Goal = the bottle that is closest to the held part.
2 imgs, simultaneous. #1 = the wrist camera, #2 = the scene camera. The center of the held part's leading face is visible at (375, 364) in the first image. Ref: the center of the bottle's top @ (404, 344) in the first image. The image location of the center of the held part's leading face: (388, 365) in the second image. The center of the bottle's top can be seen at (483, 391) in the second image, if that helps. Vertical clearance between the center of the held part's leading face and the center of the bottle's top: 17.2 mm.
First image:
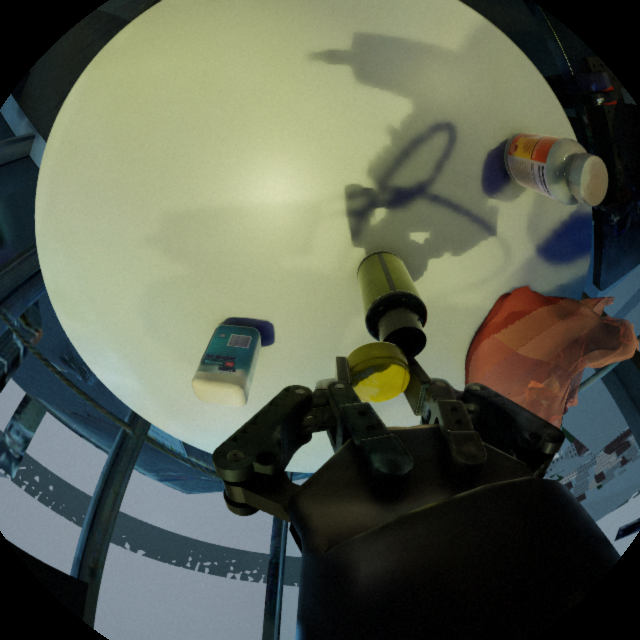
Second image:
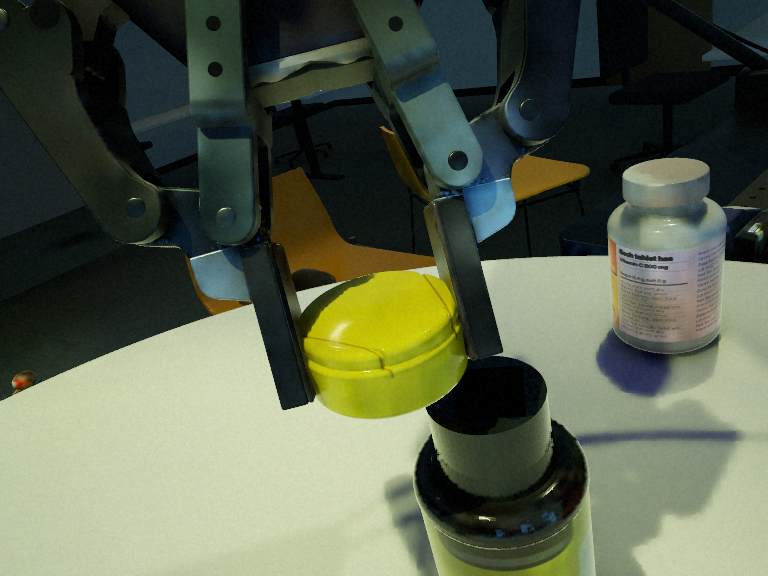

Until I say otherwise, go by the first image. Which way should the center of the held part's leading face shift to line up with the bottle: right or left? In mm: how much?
right, 22.0 mm
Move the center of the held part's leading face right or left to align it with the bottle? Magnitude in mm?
right, 22.0 mm
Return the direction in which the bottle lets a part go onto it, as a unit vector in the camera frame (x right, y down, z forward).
[0.03, -0.62, 0.79]
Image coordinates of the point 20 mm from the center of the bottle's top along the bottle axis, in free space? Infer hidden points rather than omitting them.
(410, 365)
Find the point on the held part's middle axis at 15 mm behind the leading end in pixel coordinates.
(378, 382)
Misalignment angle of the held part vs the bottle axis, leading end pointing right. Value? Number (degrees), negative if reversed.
-0.8
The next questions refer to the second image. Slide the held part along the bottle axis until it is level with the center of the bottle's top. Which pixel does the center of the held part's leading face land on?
(402, 417)
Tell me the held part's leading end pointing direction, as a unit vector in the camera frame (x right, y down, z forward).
[0.20, 0.87, 0.46]
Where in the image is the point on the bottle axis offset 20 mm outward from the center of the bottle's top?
(472, 329)
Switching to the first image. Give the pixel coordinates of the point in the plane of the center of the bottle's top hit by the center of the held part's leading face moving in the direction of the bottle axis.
(372, 345)
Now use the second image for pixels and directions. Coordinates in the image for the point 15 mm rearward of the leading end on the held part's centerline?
(376, 315)
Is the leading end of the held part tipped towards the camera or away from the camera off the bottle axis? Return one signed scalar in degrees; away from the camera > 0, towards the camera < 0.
0.2
